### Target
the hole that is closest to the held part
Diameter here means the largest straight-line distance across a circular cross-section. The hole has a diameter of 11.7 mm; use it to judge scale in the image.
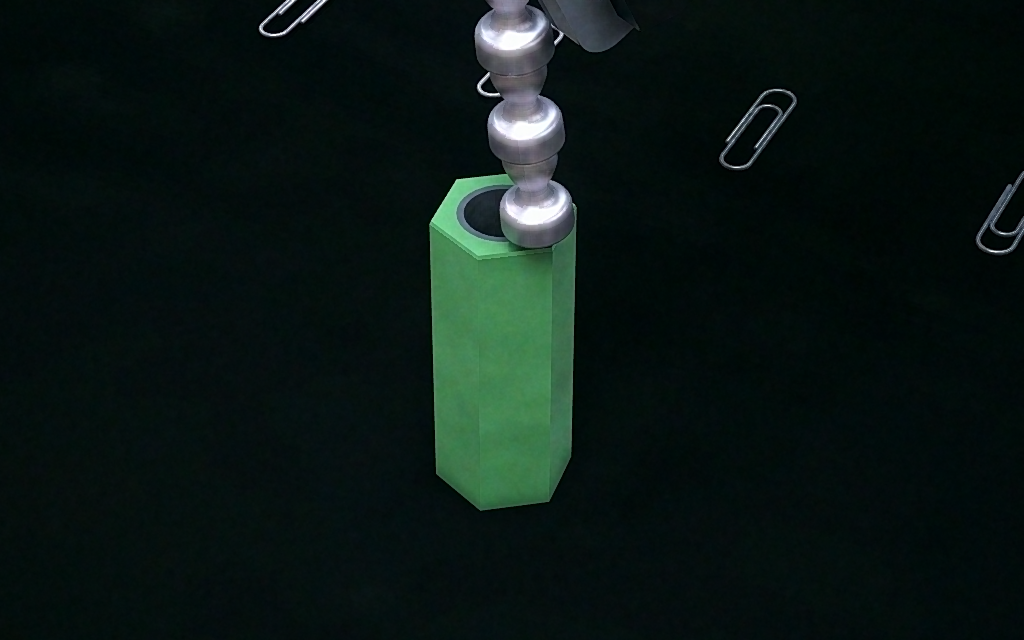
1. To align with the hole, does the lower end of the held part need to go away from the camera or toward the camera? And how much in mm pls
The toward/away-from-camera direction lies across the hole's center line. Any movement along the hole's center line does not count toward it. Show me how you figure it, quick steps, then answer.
Lower end at (538, 224), hole at (503, 212)
Gap along the axis ≈ 2.5 mm
Pushed straight in, it lands at (538, 238)
Its miss has a component of 25.7 px toward the camera
Scale that way ≈ 4.18 px/mm
Offset = 25.7 / 4.18 = 6.1 mm
Answer: 6.1 mm away
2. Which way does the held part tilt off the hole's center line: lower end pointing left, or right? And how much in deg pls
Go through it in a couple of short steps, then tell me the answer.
Lower end at (538, 224)
30 mm back along its center line: (517, 62)
If it were straight, that would be at (539, 51)
The difference has a component of 22.7 px left
At about 7.3 px/mm, that's 22.7 / 7.3 = 3.1 mm
Its tail end leans asin(3.1 / 30) = 6° that way, so its lower end points right
Answer: 6° right
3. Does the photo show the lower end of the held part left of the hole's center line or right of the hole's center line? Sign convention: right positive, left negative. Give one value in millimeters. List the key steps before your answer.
Lower end at (538, 224), hole at (503, 212)
Gap along the axis ≈ 2.5 mm
Pushed straight in, it lands at (538, 238)
Its miss has a component of 35.0 px right
Scale that way ≈ 6.82 px/mm
Offset = 35.0 / 6.82 = 5.1 mm
Answer: 5.1
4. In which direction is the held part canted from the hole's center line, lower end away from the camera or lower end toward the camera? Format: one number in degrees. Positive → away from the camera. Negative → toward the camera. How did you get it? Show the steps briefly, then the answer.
Lower end at (538, 224)
30 mm back along its center line: (517, 62)
If it were straight, that would be at (539, 51)
The difference has a component of 9.4 px toward the camera
At about 4.1 px/mm, that's 9.4 / 4.1 = 2.3 mm
Its tail end leans asin(2.3 / 30) = 4° that way, so its lower end points away from the camera
Answer: 4
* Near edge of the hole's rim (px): (503, 237)
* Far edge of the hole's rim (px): (503, 188)
